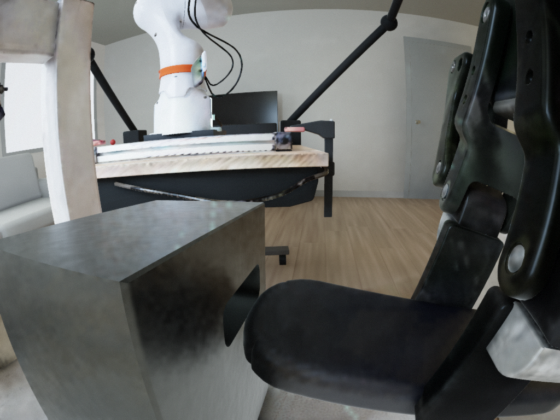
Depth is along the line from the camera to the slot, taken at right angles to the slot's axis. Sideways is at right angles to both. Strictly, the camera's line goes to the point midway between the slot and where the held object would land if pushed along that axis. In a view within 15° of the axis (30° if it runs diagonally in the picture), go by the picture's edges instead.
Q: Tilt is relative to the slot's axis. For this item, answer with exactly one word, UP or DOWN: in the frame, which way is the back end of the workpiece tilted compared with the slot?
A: DOWN
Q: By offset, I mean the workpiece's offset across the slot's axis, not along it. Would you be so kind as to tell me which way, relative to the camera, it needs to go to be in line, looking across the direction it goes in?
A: Away from the camera
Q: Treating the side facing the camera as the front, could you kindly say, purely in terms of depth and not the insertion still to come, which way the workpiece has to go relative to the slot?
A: Toward the back
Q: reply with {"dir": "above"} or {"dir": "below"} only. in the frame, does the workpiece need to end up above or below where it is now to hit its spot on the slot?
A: {"dir": "above"}
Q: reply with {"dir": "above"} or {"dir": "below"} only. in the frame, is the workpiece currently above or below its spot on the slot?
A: {"dir": "below"}
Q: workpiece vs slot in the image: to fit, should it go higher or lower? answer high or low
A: high
